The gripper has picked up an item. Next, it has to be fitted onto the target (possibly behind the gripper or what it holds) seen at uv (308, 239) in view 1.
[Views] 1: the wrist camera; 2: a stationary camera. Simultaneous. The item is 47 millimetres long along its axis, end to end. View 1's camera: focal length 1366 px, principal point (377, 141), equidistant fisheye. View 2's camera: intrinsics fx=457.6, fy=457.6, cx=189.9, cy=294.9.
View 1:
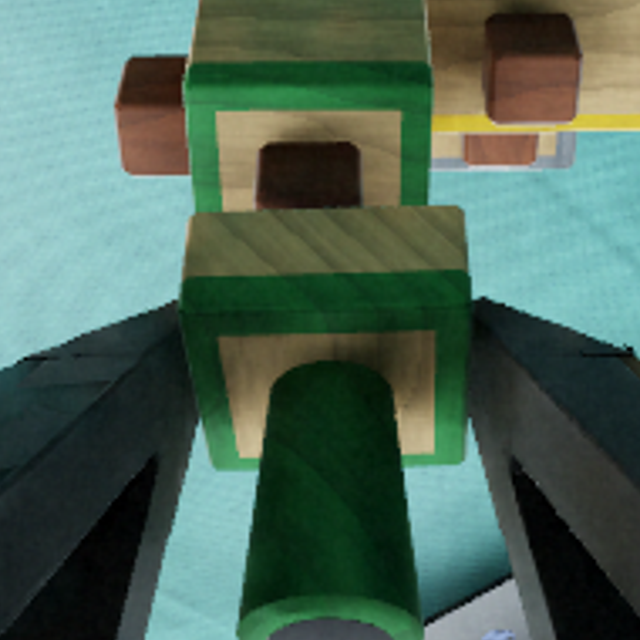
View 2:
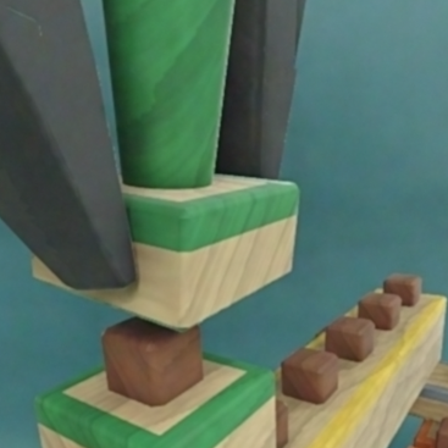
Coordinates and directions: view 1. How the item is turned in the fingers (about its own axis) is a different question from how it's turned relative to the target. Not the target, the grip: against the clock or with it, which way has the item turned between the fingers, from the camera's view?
against

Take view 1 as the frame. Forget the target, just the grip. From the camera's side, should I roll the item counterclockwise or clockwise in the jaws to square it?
clockwise

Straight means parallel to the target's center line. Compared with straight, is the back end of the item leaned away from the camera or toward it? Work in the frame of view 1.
Away from the camera

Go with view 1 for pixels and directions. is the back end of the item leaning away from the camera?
yes

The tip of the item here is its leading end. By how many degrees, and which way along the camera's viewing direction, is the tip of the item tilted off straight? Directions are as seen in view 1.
7° toward the camera

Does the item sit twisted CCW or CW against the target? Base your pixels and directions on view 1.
It sits twisted 2° CCW.

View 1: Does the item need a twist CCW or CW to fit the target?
It needs a 2° twist CW.

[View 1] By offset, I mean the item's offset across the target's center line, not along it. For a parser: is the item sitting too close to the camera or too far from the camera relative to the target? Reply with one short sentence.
It is too far from the camera.

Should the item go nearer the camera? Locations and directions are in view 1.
Yes

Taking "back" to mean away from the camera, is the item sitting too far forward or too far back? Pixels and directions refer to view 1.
too far back

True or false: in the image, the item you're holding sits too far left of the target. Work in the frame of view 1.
False
